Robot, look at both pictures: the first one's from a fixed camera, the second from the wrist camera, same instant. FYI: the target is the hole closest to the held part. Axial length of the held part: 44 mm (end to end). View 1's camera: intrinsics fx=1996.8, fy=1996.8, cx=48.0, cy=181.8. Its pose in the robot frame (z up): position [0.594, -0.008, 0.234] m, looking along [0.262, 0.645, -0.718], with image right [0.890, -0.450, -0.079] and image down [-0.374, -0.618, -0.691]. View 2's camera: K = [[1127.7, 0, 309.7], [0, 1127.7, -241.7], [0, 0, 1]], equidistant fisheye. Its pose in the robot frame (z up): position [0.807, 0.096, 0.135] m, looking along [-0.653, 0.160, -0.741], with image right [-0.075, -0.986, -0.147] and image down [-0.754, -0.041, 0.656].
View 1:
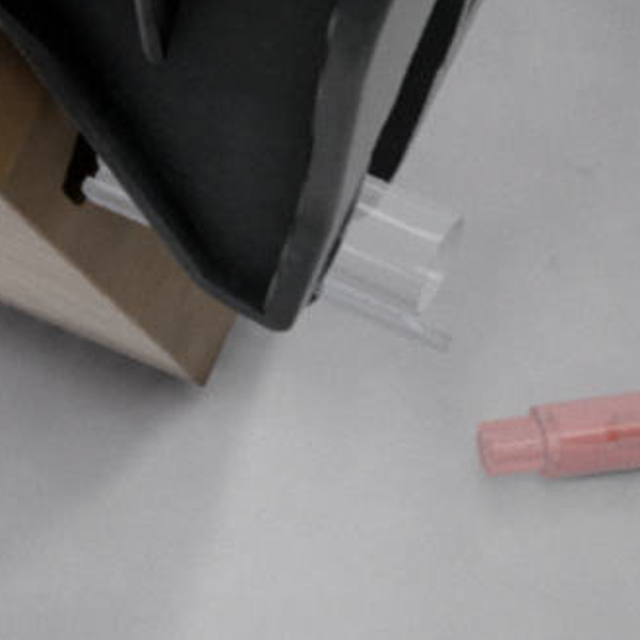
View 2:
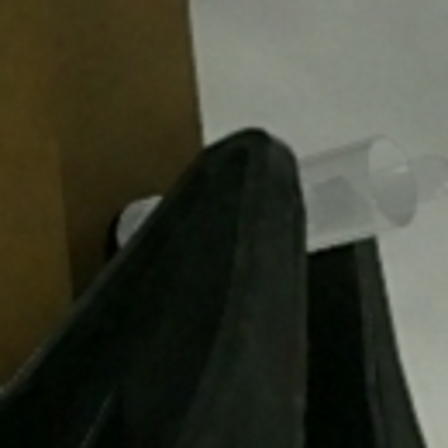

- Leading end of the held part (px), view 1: (115, 136)
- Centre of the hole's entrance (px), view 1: (104, 127)
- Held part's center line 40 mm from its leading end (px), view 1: (438, 281)
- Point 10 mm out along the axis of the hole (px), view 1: (182, 156)
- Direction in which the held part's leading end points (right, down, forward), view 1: [-0.85, -0.40, 0.36]
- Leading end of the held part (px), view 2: (154, 242)
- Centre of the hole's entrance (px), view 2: (152, 256)
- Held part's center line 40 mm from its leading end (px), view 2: (402, 180)
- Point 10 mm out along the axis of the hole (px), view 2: (205, 249)
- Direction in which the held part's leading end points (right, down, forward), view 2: [-0.82, 0.41, 0.41]
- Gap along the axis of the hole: 0.8 mm
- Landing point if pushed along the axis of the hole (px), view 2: (150, 242)
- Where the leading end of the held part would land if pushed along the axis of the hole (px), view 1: (109, 134)
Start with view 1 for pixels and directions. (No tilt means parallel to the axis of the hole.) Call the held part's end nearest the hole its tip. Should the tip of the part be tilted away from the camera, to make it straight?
Yes
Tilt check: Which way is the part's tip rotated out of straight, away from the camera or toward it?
The tip is rotated 3° toward the camera.
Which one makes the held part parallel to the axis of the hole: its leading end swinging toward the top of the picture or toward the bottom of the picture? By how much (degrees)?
Down, 4°
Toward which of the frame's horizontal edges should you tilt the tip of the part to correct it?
Toward the bottom edge
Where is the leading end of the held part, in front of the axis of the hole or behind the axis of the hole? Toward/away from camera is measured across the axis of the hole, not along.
Behind
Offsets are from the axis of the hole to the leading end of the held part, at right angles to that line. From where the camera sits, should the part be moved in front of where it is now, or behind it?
in front
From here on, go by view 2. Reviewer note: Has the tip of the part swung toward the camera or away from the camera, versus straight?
The tip has swung 3° toward the camera.
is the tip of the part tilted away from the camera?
no
